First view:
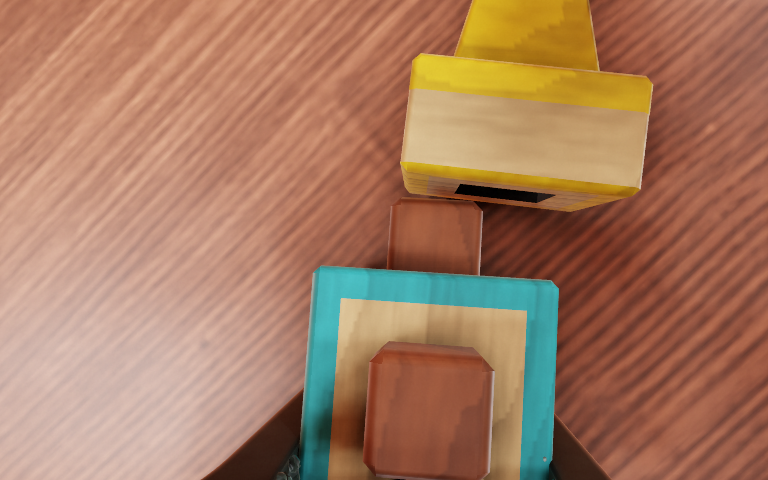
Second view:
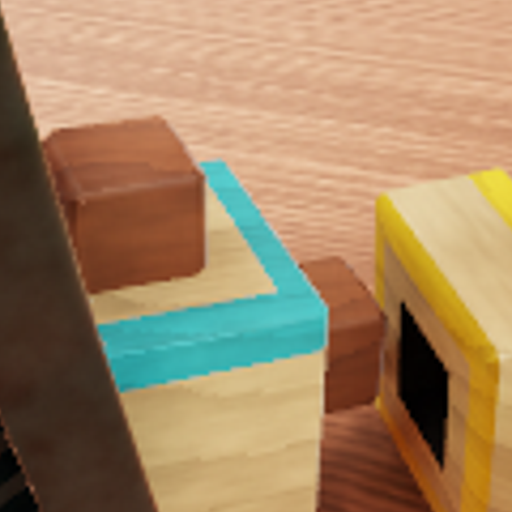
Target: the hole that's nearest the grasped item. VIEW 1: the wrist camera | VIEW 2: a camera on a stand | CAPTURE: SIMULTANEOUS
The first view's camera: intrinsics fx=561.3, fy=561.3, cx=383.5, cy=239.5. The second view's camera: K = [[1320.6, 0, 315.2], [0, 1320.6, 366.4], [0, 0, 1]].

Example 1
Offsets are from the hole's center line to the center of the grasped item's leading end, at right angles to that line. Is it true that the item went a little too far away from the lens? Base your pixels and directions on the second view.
Yes
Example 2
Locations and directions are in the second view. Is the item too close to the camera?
No.
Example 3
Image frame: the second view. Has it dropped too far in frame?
No
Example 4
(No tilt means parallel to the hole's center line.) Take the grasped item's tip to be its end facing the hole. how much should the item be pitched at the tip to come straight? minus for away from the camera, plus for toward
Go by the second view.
+5°
